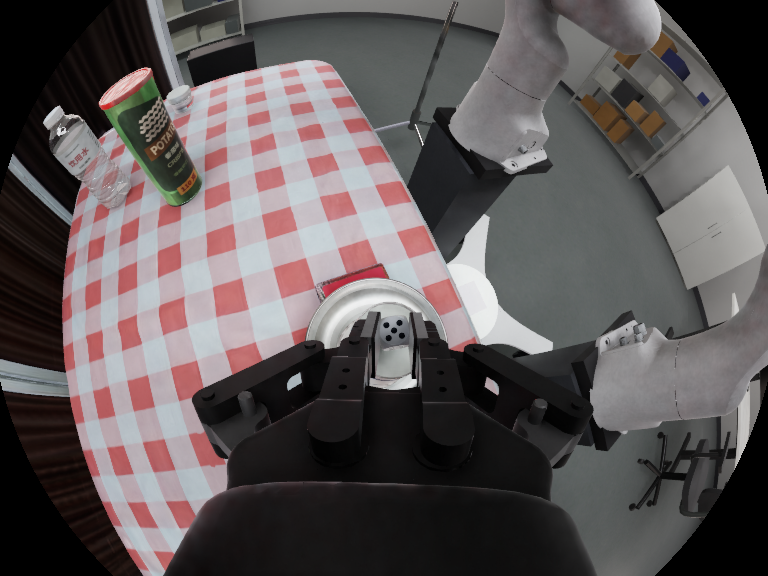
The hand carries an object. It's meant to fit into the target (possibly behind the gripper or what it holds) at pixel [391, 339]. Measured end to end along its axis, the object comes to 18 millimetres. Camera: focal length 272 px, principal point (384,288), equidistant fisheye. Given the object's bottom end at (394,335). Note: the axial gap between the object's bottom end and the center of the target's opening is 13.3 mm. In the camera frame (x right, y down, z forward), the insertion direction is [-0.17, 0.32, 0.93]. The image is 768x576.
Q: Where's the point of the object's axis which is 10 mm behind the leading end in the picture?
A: (394,332)
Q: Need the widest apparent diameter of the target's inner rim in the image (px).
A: 75
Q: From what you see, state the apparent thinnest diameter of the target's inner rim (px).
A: 73
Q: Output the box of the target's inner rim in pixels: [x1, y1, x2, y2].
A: [354, 303, 427, 377]
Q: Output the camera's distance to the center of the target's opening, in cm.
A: 18.2 cm
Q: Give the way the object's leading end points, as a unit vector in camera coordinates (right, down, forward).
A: [0.04, 0.34, 0.94]
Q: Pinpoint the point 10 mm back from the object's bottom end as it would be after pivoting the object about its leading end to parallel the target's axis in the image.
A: (397,333)
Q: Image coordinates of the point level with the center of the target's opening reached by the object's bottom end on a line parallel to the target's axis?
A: (390,338)
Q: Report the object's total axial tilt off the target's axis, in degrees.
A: 12
